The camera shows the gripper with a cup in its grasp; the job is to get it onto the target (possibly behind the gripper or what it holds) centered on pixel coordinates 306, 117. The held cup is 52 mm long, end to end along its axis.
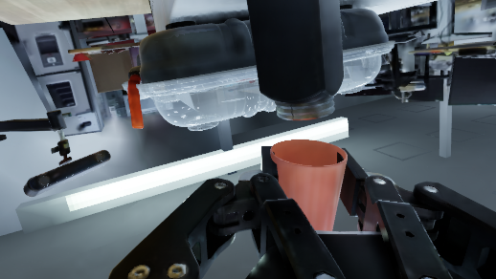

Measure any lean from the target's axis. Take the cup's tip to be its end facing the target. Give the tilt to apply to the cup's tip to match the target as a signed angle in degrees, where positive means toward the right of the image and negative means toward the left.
-8.0°
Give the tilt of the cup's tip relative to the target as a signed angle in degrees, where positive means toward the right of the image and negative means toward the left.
+8.0°
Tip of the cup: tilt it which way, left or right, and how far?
8.0° to the left
